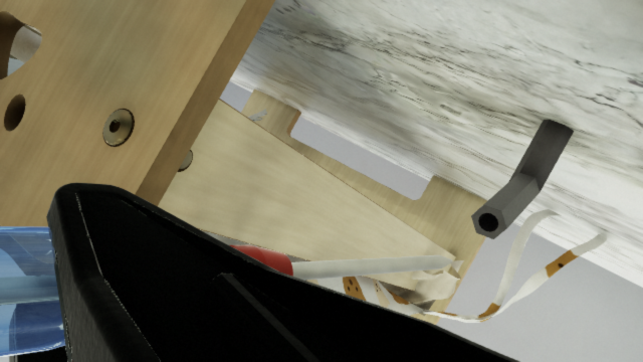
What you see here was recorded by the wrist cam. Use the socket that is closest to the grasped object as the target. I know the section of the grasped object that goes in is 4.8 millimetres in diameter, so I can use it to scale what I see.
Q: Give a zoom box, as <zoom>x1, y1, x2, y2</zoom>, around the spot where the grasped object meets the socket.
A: <zoom>380, 180, 540, 340</zoom>
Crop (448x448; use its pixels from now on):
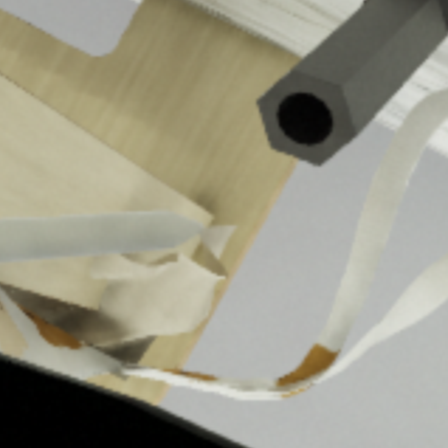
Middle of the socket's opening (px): (304, 119)
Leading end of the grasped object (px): (199, 227)
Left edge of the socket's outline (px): (277, 112)
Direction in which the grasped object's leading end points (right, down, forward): [0.70, 0.07, 0.72]
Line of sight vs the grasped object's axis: 31°
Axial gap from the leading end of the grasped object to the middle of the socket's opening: 34.1 mm
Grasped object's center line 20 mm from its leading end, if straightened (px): (133, 292)
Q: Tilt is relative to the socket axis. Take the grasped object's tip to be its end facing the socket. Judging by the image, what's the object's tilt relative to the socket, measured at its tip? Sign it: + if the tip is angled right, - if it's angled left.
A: 11°
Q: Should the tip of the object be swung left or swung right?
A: It should be swung left.
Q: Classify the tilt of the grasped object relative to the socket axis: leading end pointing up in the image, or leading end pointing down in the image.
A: Down
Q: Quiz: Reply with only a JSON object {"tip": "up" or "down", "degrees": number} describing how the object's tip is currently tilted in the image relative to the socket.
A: {"tip": "down", "degrees": 18}
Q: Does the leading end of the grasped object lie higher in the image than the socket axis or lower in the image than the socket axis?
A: Lower
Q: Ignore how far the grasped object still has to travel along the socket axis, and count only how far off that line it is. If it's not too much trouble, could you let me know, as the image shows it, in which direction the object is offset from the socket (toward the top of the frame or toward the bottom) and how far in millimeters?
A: Toward the bottom of the frame, 3.3 mm
